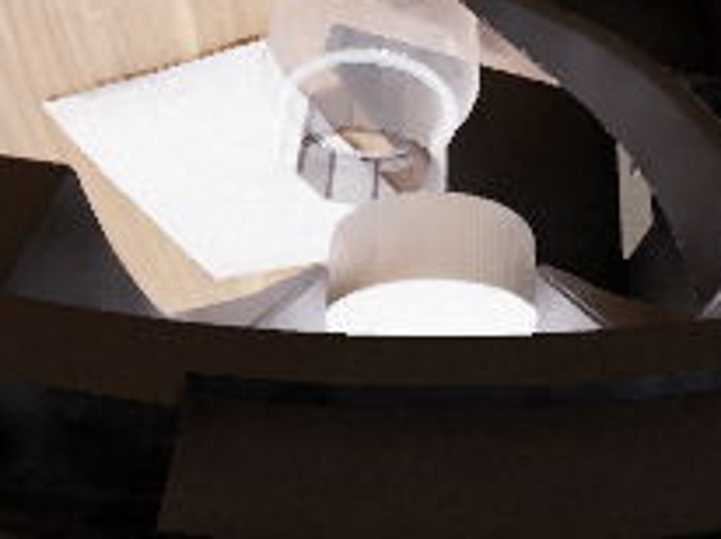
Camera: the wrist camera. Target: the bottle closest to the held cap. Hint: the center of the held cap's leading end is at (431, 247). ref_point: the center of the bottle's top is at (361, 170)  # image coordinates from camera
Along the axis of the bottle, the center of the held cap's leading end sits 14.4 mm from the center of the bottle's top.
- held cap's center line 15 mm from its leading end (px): (431, 317)
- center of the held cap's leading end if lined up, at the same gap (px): (355, 230)
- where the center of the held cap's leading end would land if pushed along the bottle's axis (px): (433, 187)

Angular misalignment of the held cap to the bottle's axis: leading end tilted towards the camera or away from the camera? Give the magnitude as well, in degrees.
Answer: towards, 2 degrees

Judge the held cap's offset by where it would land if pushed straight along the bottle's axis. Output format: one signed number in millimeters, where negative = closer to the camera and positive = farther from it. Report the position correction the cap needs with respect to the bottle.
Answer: -4

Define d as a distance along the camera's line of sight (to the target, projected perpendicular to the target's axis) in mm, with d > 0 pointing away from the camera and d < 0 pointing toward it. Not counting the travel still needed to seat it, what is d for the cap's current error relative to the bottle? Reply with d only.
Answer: 4

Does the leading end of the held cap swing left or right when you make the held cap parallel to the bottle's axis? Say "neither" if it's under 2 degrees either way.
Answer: neither
